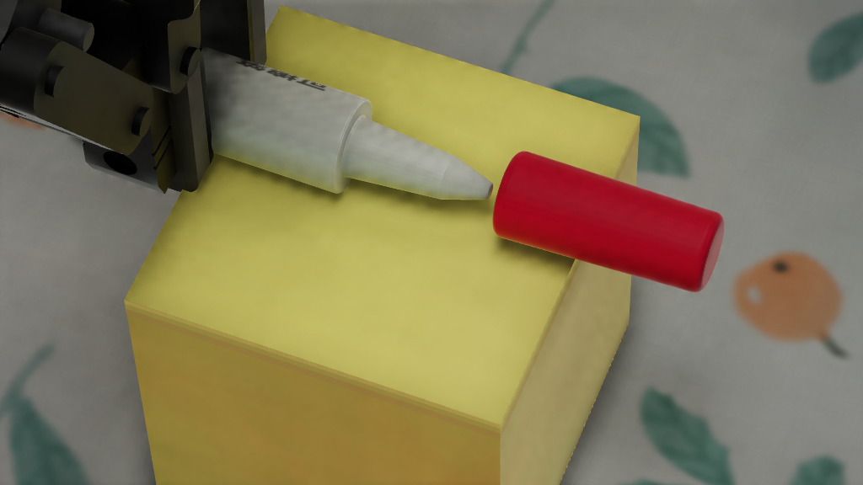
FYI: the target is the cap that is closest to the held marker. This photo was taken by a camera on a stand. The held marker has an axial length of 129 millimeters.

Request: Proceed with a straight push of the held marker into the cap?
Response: Yes. It's lined up and straight, so guide it straight in.
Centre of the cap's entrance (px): (506, 192)
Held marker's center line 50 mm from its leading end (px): (229, 105)
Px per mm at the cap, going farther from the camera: 1.2
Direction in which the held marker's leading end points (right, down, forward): [0.92, 0.31, -0.23]
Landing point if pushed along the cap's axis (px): (506, 196)
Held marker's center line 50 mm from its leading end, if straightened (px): (227, 111)
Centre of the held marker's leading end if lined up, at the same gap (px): (490, 187)
